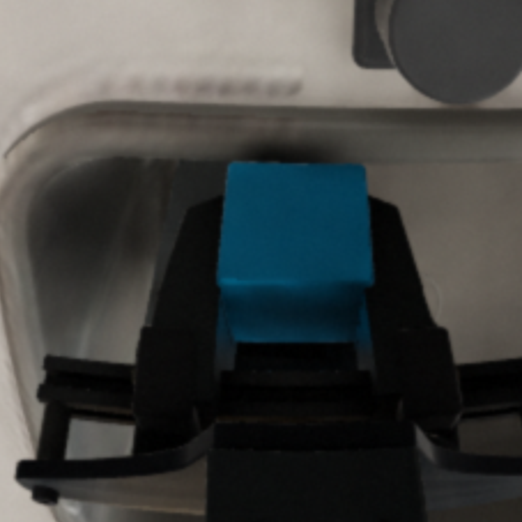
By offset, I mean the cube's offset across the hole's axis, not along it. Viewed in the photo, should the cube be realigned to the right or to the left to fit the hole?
Left
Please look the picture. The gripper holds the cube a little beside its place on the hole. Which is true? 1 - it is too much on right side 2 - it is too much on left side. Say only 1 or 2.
1
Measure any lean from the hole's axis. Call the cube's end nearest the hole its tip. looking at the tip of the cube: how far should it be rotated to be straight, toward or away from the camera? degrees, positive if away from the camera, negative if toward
-6°
